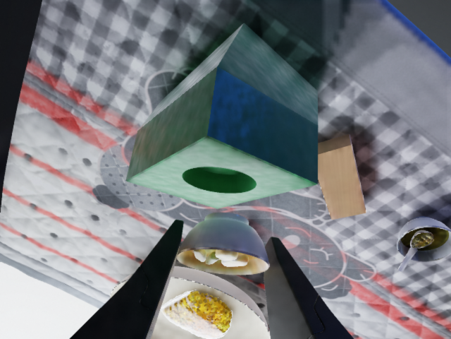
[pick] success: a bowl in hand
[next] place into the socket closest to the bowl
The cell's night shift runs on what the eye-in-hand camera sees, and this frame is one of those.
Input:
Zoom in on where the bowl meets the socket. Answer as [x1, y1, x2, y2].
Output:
[140, 130, 310, 300]
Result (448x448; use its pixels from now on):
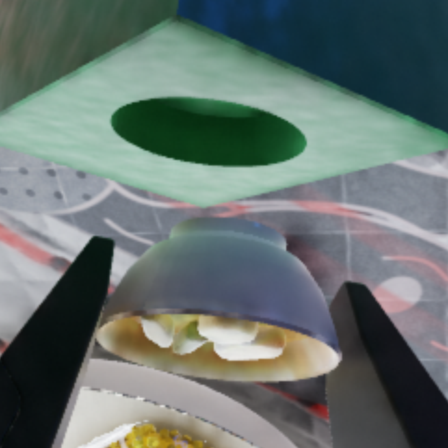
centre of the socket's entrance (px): [208, 135]
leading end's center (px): [228, 239]
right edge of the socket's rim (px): [305, 147]
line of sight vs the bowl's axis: 69°
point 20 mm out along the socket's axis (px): [196, 229]
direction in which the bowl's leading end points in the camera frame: [0.10, -0.86, 0.50]
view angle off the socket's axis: 71°
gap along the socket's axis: 24.5 mm
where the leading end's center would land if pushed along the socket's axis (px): [242, 114]
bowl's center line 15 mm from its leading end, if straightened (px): [219, 323]
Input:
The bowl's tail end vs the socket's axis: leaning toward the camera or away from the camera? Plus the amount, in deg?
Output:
toward, 8°
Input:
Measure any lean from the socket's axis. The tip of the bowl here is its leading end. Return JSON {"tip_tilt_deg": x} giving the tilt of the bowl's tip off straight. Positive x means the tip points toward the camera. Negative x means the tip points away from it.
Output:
{"tip_tilt_deg": -8}
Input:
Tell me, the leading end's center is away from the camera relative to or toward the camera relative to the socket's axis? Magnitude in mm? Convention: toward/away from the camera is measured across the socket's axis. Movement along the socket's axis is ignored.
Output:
toward, 14.2 mm
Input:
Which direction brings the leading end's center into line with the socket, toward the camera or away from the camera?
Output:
away
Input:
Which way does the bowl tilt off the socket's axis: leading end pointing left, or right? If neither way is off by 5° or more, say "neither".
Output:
neither
